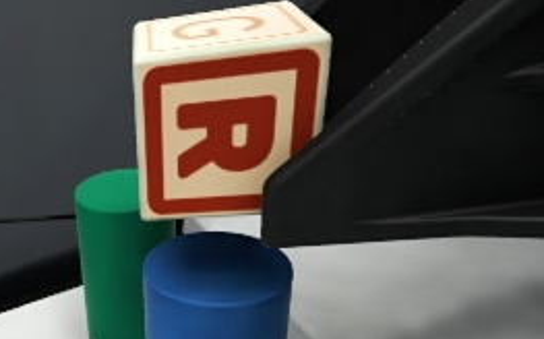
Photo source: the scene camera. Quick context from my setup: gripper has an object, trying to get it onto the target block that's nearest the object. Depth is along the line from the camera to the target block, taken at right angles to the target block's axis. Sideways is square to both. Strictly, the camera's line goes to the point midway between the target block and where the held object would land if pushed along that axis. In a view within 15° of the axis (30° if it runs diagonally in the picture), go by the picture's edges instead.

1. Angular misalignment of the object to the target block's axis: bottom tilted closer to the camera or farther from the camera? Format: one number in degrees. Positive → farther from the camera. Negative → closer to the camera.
-1
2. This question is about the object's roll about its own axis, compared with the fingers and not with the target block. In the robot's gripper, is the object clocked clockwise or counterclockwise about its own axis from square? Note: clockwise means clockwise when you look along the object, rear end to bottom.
Clockwise
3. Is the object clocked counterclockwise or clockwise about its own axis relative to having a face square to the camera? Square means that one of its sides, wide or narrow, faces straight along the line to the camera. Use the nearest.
Counterclockwise
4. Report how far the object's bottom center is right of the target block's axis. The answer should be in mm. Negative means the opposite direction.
-0.2
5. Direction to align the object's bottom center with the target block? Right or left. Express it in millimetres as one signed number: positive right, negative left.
0.2
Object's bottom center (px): [215, 183]
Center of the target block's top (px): [214, 263]
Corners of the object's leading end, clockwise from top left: [139, 160], [280, 148], [316, 215], [140, 224]
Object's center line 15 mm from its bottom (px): [216, 107]
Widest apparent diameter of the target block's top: 151 px
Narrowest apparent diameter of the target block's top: 74 px
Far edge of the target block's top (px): [215, 229]
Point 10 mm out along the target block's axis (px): [215, 221]
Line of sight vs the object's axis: 65 degrees
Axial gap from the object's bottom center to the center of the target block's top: 18.2 mm
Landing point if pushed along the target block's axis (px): [213, 264]
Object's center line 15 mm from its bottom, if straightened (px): [216, 107]
